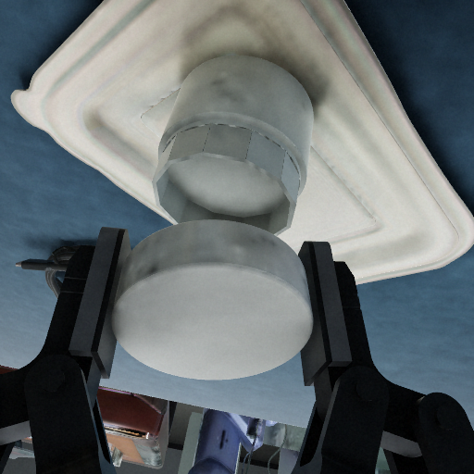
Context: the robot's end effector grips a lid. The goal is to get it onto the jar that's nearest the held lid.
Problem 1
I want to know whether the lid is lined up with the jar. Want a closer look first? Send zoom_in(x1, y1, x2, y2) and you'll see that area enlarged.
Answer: zoom_in(120, 100, 390, 370)
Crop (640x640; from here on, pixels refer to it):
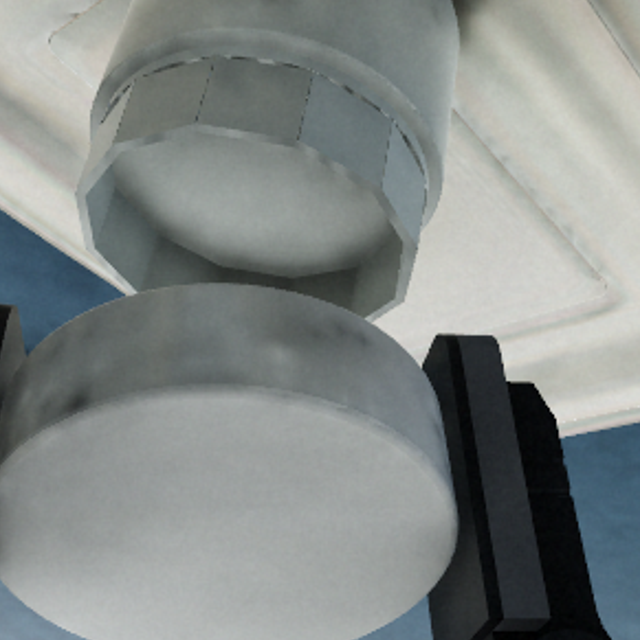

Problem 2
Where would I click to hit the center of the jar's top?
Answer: (243, 249)

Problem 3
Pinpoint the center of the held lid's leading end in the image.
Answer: (223, 440)

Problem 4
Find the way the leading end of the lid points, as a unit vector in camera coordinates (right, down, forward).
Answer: [-0.02, -0.70, 0.72]

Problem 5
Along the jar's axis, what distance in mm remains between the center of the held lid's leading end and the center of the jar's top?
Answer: 28.2 mm

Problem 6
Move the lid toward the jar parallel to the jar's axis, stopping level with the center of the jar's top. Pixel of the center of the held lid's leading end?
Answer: (263, 260)

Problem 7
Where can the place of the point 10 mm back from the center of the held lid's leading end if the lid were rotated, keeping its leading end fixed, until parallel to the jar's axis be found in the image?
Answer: (206, 514)

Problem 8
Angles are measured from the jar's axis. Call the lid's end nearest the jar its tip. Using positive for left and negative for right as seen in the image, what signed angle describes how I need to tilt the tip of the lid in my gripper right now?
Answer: -8°

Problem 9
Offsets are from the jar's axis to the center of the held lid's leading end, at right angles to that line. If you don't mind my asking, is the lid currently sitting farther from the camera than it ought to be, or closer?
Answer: farther

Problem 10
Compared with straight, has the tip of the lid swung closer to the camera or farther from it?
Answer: farther

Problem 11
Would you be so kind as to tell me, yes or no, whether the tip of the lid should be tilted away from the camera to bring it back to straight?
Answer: No
